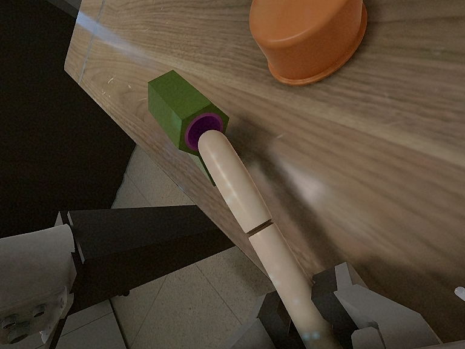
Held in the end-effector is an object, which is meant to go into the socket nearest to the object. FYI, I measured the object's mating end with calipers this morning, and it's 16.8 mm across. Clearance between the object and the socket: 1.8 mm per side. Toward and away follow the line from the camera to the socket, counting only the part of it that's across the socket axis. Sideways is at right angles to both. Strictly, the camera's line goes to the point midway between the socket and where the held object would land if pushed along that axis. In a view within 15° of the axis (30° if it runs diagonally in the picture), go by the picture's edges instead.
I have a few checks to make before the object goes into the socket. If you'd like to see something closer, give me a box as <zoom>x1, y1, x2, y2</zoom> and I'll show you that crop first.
<zoom>170, 110, 330, 270</zoom>
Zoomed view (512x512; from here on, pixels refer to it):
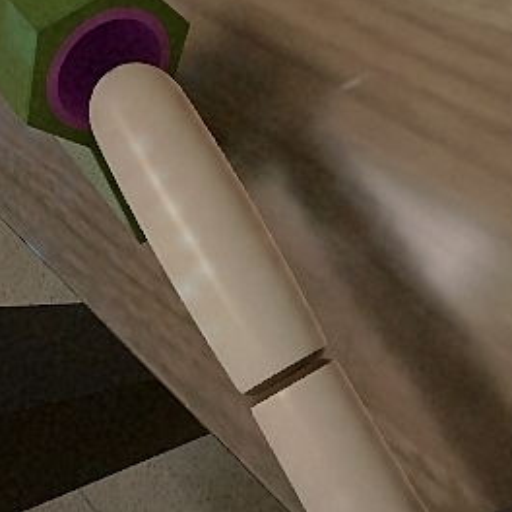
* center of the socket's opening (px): (111, 73)
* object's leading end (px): (117, 77)
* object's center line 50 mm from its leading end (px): (268, 340)
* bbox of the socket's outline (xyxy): [57, 18, 160, 121]
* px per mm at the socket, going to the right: 5.8
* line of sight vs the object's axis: 55 deg
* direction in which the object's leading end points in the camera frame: [-0.47, -0.82, 0.33]
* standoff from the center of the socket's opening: 1.9 mm
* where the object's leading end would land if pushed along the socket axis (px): (112, 71)

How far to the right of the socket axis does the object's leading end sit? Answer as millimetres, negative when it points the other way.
+0.3

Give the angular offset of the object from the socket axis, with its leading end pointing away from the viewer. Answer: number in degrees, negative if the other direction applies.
-8

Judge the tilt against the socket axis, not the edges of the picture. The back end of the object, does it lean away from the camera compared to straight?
Yes
